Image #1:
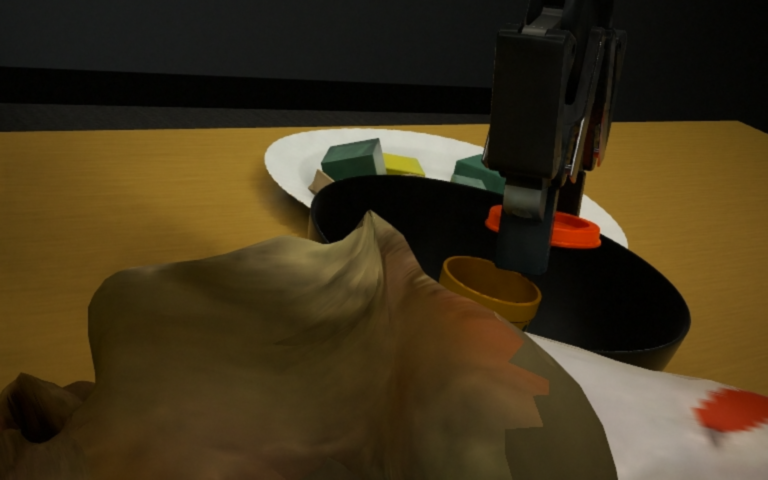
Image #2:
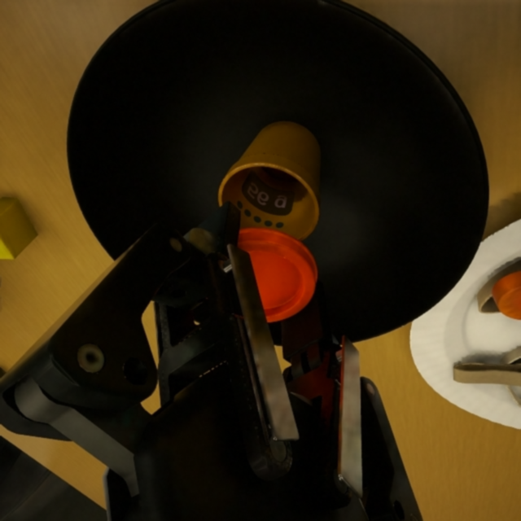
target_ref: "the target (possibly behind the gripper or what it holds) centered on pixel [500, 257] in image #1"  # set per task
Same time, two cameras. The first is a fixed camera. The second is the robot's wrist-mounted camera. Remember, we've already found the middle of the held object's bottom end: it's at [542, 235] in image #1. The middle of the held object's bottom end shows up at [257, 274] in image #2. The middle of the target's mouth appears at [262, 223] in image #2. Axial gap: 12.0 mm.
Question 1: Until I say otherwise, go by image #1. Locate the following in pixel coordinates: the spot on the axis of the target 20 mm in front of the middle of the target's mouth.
[513, 215]
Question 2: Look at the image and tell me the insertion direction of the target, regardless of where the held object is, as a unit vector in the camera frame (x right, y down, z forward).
[-0.25, 0.90, 0.35]
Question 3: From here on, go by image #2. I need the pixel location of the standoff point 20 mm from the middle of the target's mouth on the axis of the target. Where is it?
[251, 254]
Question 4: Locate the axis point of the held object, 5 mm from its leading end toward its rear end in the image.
[257, 282]
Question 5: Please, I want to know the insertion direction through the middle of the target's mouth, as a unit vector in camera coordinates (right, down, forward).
[0.20, -0.67, 0.72]
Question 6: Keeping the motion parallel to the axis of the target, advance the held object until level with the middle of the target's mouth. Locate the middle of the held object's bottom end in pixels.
[263, 255]
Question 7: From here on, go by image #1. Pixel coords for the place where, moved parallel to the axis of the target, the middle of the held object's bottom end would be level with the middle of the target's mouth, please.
[535, 259]
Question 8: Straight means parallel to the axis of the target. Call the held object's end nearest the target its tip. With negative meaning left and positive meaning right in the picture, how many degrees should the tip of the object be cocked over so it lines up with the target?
-6°
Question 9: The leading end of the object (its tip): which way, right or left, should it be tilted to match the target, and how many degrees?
Left, 6°
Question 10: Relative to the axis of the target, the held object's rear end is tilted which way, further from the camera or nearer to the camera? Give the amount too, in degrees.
Further, 9°
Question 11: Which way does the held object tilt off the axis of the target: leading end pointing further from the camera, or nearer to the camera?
Nearer
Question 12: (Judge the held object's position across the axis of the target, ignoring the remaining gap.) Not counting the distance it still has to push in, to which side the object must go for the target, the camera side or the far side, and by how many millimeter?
To the camera side, 11.3 mm.
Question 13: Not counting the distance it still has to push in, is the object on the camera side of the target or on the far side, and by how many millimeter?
On the far side, 11.3 mm.
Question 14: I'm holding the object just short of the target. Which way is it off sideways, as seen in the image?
Right.
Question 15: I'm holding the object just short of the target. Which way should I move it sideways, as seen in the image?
Left.
